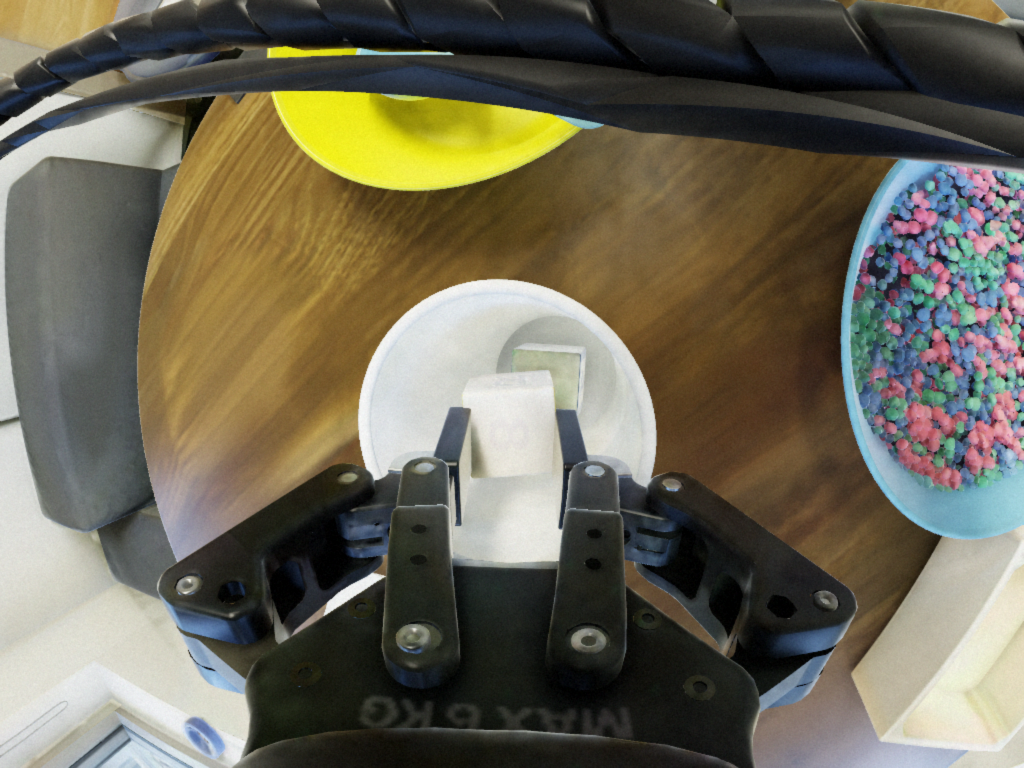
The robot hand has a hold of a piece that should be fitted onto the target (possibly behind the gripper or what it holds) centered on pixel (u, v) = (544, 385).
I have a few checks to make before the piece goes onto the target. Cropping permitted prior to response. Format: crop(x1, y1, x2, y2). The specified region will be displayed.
crop(430, 320, 620, 510)
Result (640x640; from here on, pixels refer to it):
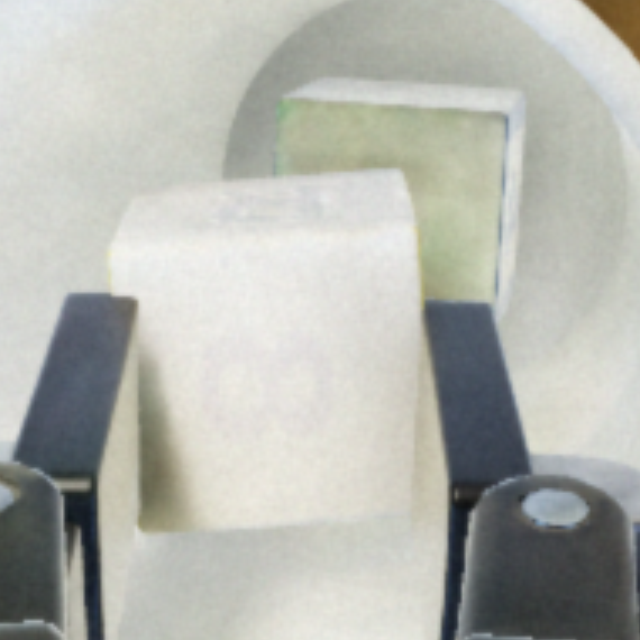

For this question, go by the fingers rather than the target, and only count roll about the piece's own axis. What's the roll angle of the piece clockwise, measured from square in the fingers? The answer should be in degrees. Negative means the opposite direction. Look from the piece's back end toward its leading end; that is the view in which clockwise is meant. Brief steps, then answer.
Across its leading end, its midline runs from (147, 315) to (412, 295)
Square in the fingers, that would run from (146, 302) to (412, 308)
So it's rolled about 6° anticlockwise
Answer: -6

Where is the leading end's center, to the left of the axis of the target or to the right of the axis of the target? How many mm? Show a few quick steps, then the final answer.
Leading end at (279, 305), target at (384, 221)
Gap along the axis ≈ 32.1 mm
Pushed straight on, it lands at (337, 247)
Its miss has a component of 46.9 px to the left
Scale that way ≈ 7.71 px/mm
Offset = 46.9 / 7.71 = 6.1 mm
Answer: left, 6.1 mm

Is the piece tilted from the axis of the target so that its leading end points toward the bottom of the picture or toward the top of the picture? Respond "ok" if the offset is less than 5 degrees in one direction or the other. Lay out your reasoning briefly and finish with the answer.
Leading end at (279, 305)
20 mm back along its center line: (275, 360)
If it were straight, that would be at (233, 352)
The difference has a component of 6.6 px toward the bottom of the picture
At about 9.69 px/mm, that's 6.6 / 9.69 = 0.7 mm
Its back end leans asin(0.7 / 20) = 2° that way, so its leading end points toward the top of the picture
Answer: ok

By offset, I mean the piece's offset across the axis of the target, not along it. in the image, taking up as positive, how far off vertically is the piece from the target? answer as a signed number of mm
-3.7 mm

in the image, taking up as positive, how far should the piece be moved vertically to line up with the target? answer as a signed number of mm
+3.7 mm

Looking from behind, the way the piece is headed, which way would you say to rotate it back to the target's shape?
Clockwise.

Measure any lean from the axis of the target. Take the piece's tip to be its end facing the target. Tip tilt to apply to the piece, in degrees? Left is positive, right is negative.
-12°
